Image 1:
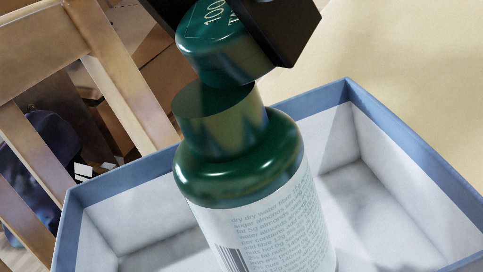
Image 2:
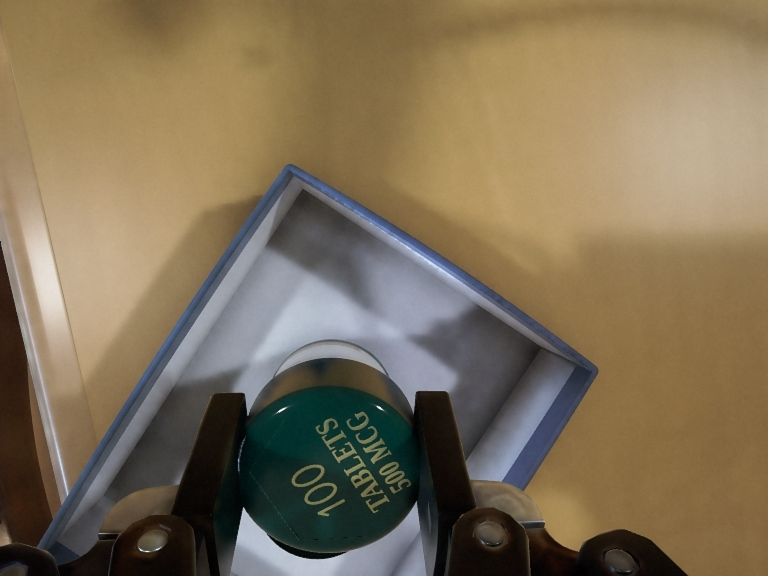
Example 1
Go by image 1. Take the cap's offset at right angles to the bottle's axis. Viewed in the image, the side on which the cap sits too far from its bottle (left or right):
Right
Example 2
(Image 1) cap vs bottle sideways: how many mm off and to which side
17 mm, right
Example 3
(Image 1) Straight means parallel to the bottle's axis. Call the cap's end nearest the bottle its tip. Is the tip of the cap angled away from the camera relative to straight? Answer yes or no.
yes
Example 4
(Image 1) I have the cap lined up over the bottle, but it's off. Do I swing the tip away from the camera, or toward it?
Toward the camera.
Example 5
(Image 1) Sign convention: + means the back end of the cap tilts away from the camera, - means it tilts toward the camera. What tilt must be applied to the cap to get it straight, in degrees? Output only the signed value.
+8
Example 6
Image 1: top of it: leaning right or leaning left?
left
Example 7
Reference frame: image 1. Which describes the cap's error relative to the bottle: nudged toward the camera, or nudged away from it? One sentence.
It's nudged away from the camera.
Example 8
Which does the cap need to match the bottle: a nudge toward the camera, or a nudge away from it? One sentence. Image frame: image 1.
It needs a nudge toward the camera.
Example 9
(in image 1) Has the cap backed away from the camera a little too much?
Yes
